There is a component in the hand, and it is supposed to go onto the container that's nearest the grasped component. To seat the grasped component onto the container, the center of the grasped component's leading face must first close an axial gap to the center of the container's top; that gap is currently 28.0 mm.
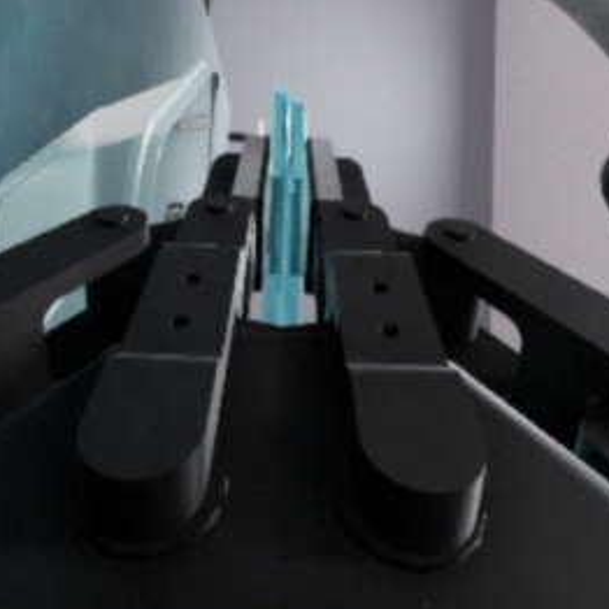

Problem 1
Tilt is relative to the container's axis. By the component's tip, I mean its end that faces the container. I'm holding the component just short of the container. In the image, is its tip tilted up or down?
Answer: Down
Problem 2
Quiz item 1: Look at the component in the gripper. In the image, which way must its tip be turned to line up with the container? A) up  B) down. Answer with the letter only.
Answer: A
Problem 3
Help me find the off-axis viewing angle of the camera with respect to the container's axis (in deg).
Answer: 83°
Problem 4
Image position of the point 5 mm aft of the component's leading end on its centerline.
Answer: (279, 245)
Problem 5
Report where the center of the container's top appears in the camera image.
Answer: (186, 241)
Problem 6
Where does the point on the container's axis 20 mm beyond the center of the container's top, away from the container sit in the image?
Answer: (242, 245)
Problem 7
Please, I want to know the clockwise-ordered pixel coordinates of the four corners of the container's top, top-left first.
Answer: (216, 61), (203, 285), (137, 541), (151, 147)
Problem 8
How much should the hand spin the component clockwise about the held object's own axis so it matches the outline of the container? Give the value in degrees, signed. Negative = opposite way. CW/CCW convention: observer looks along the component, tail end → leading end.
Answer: -8
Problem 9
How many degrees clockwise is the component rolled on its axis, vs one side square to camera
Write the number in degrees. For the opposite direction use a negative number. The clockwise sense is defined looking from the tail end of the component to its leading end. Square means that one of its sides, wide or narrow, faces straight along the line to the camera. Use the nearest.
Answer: -17
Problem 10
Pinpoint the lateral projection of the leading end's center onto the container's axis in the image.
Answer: (264, 247)
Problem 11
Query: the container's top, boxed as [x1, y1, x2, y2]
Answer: [137, 61, 216, 541]
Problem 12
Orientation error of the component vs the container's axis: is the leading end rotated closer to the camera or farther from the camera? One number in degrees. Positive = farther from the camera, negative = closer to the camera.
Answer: 0
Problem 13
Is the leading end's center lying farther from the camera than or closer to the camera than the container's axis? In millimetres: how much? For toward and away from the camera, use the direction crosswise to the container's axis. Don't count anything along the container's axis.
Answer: Hard to tell from this view: probably between 27 mm closer and 2 mm farther. I'd look again from closer, or from another side.
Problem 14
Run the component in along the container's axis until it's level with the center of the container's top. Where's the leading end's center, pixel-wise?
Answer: (185, 239)
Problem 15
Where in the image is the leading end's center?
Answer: (264, 245)
